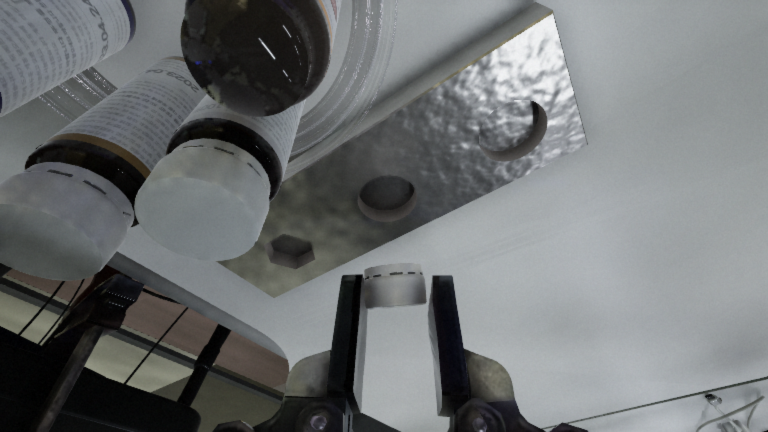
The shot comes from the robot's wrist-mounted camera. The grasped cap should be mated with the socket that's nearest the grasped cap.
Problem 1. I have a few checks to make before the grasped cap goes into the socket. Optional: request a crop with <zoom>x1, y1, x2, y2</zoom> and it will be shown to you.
<zoom>290, 130, 500, 340</zoom>
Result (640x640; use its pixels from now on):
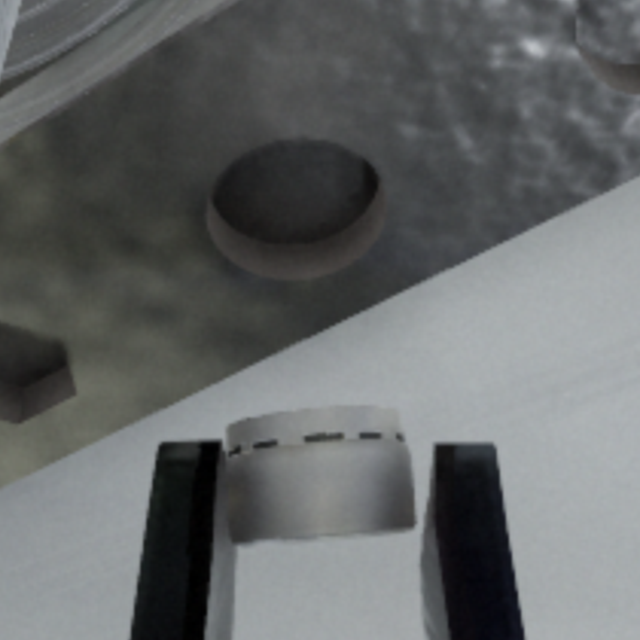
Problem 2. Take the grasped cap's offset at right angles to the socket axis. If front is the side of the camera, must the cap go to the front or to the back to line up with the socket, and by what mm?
To the front, 2.2 mm.
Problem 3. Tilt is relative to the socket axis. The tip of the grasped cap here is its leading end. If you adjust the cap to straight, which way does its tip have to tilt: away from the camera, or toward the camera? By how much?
Away from the camera, 32 degrees
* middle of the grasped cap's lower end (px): (312, 420)
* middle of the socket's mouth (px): (297, 213)
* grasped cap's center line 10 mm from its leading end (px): (321, 507)
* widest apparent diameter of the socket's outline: 181 px
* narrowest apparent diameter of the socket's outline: 141 px
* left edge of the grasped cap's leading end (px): (225, 428)
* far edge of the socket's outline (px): (303, 279)
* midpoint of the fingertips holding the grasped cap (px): (321, 484)
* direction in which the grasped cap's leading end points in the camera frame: [-0.09, -0.95, 0.29]
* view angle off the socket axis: 39 deg
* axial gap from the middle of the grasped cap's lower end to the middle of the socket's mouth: 36.1 mm
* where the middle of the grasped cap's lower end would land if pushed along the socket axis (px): (293, 225)
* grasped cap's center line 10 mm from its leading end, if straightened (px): (319, 490)
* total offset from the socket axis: 2.3 mm
